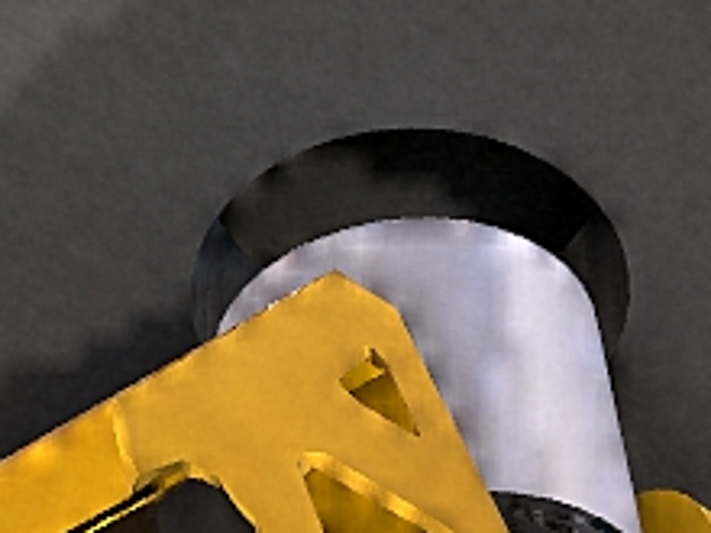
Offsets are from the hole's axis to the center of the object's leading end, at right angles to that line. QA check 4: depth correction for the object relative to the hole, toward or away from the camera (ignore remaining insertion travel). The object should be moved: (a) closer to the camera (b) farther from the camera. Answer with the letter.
b
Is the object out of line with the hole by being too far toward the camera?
Yes
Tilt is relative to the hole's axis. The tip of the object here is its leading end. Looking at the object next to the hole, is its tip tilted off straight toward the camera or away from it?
Its tip is tilted off toward the camera.
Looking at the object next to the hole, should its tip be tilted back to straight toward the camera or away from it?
Its tip should be tilted back away from the camera.
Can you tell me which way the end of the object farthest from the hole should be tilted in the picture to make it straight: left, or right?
Left
